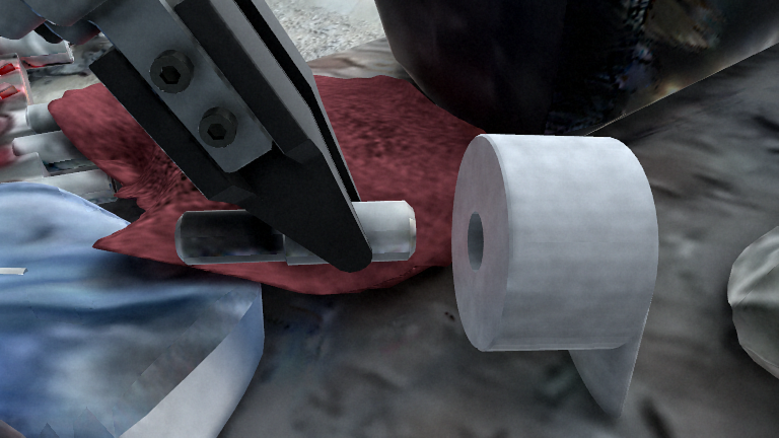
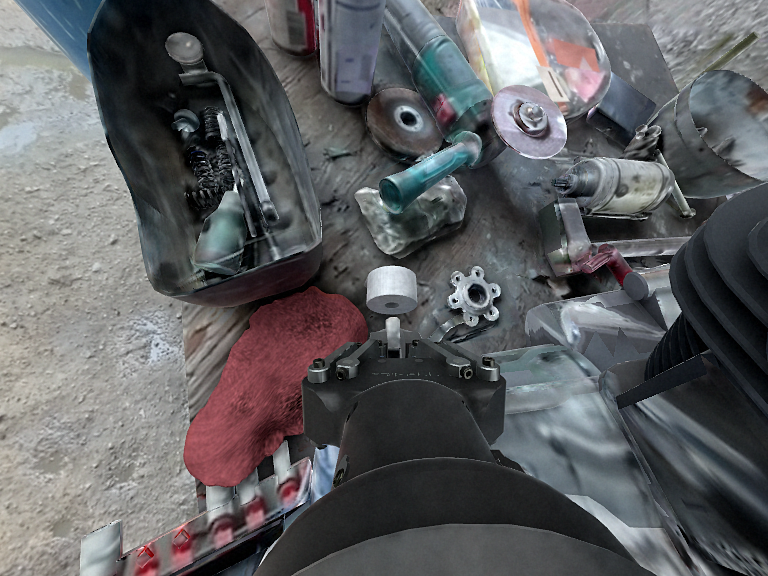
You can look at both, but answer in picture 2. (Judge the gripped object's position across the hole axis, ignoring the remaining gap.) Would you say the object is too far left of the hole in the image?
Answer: No

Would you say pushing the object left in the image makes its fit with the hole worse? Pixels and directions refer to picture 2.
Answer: No

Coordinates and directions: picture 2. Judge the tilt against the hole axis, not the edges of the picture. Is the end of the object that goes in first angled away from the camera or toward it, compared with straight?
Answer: toward

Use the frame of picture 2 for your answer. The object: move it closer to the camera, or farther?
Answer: Farther
